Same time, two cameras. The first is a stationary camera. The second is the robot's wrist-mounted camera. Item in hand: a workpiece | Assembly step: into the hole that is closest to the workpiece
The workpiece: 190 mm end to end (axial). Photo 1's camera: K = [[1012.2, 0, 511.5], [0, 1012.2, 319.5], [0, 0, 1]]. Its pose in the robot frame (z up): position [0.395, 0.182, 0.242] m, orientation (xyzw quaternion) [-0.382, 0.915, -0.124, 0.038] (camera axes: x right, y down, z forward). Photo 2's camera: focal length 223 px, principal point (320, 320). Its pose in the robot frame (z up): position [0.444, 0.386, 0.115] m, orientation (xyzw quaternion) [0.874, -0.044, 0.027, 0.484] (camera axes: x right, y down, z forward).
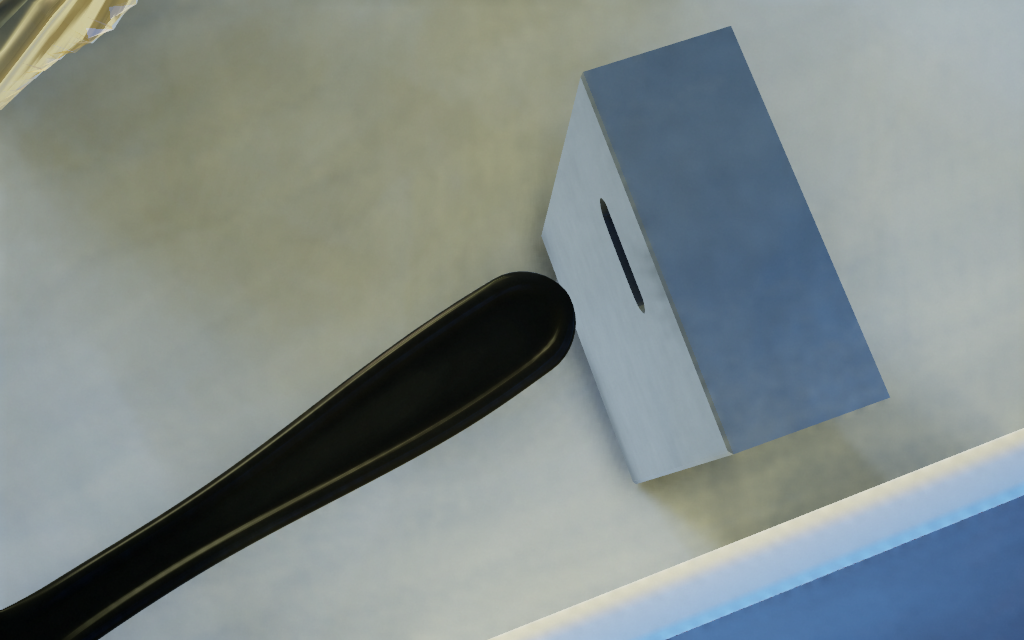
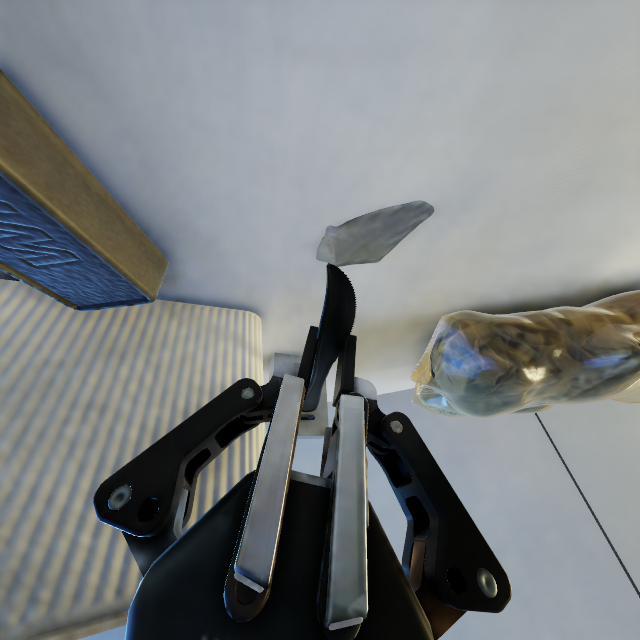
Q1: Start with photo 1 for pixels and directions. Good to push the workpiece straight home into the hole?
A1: No. Tilt the workpiece's rear end 15° up in the image and 2° towards the camera, pivoting on its leading end. Shift the workpiece 3.2 mm up in the image and 3.4 mm towards the camera. Then push it straight in.
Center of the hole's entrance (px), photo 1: (621, 255)
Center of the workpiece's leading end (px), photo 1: (566, 293)
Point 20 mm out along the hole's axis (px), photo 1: (514, 291)
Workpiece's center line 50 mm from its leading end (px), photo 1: (329, 451)
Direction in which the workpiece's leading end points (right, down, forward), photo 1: [0.83, -0.55, 0.06]
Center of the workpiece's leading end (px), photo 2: (306, 411)
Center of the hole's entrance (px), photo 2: (305, 417)
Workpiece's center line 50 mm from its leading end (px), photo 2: (311, 393)
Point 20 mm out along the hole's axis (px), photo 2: (312, 413)
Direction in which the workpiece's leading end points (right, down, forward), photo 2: [-0.13, 0.62, 0.77]
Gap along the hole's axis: 10.8 mm
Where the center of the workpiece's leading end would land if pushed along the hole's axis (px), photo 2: (303, 413)
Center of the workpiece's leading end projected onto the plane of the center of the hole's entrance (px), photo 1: (623, 274)

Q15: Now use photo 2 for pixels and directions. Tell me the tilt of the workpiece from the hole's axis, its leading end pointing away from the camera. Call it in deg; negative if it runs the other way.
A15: 10

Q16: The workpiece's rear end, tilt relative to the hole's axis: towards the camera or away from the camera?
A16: Towards

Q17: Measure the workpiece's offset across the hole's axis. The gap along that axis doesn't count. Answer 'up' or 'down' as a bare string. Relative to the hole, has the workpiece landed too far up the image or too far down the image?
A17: up

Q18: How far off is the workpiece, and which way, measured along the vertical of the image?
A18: 4.7 mm toward the top
